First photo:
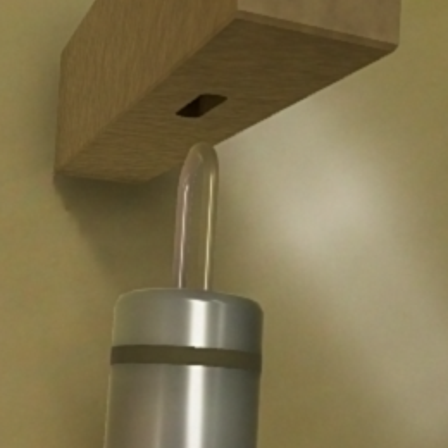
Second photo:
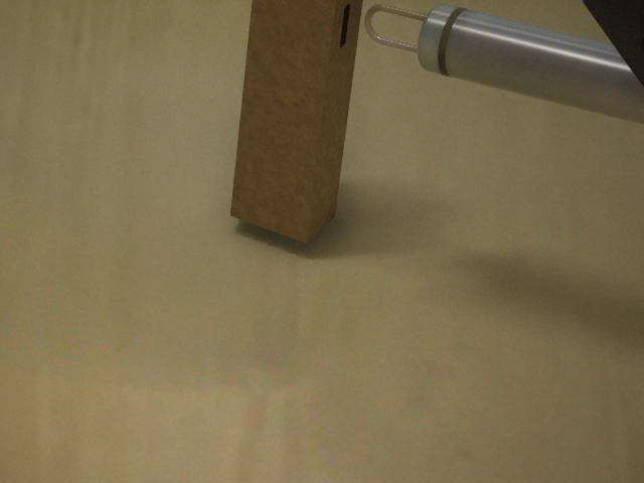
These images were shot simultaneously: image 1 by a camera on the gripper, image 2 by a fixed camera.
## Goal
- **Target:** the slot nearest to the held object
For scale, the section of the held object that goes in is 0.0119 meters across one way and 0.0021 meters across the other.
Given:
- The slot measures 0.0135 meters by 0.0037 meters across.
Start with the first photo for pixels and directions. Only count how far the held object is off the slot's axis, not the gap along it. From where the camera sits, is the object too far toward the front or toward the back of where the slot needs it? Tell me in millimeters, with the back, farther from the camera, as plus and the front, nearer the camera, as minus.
-4.4 mm
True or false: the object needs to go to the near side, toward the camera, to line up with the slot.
False
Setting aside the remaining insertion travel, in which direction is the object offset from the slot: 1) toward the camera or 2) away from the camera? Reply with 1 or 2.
1
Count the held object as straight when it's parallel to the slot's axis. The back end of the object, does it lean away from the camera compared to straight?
No
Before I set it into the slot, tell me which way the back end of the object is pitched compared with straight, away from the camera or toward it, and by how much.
Toward the camera by 6°
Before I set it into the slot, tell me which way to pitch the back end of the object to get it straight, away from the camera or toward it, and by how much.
Away from the camera by 6°
